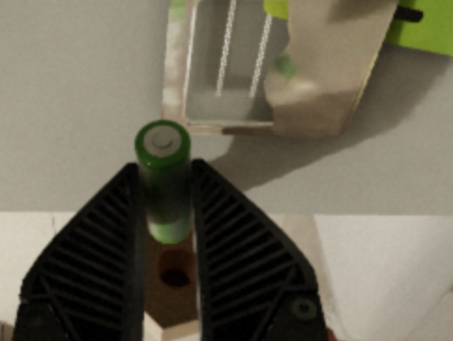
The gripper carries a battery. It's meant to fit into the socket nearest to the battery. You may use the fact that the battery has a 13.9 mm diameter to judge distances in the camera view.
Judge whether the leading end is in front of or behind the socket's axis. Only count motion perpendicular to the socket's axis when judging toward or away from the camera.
Behind
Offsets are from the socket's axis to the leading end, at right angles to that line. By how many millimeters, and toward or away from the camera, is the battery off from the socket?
4 mm away from the camera.
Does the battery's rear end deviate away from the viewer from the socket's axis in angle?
Yes
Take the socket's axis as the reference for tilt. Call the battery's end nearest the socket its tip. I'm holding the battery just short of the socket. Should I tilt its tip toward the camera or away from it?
Away from the camera.
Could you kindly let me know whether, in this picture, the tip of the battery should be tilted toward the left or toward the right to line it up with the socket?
The tip should be tilted toward the left.
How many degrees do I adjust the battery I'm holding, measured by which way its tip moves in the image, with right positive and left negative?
-4.4°
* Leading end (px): [170, 224]
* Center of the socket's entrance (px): [176, 267]
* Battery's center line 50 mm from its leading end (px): [162, 138]
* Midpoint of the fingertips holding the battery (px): [167, 195]
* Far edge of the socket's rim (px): [178, 248]
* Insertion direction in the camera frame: [0.02, 0.45, 0.89]
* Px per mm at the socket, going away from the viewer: 2.6
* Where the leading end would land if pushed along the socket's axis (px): [167, 254]
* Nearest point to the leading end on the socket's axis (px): [180, 239]
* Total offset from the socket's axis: 6 mm
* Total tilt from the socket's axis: 6.3°
